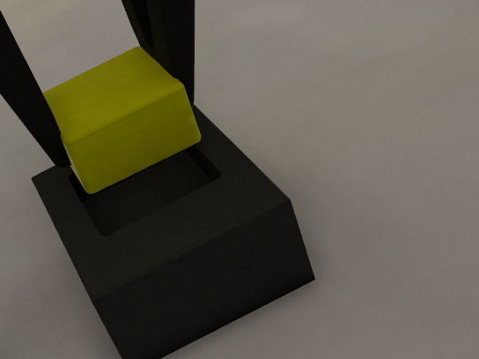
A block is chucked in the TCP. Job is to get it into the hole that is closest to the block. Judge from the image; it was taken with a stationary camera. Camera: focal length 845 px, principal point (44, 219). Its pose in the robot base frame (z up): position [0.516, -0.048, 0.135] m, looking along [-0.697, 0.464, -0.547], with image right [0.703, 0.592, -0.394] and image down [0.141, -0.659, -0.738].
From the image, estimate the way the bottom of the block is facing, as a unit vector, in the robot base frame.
[0.00, -0.03, -1.00]
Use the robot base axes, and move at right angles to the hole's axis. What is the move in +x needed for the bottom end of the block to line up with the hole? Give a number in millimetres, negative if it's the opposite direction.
1.6
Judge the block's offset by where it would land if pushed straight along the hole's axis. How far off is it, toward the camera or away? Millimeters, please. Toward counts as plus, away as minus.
-2.2 mm
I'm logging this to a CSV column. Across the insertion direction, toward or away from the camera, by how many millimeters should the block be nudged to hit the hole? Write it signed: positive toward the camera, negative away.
2.2
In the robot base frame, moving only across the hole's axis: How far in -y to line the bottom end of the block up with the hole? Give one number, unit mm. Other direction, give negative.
1.5
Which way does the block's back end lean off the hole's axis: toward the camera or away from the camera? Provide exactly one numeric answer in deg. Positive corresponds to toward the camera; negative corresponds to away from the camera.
-1
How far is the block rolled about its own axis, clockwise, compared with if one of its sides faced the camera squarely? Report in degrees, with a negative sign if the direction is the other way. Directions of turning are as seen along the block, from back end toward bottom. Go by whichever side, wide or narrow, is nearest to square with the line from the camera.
-8
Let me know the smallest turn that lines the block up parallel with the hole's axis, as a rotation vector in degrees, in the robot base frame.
[2, 0, 0]
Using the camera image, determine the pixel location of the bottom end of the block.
(126, 143)
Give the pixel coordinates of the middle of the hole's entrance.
(140, 176)
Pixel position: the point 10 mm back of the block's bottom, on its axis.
(112, 108)
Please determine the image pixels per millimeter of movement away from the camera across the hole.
2.3
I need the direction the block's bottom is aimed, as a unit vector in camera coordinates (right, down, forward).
[0.37, 0.76, 0.53]
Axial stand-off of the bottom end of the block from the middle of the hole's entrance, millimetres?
8.3 mm
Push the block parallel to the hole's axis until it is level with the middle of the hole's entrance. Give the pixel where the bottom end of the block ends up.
(138, 171)
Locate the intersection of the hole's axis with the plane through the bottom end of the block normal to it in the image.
(128, 148)
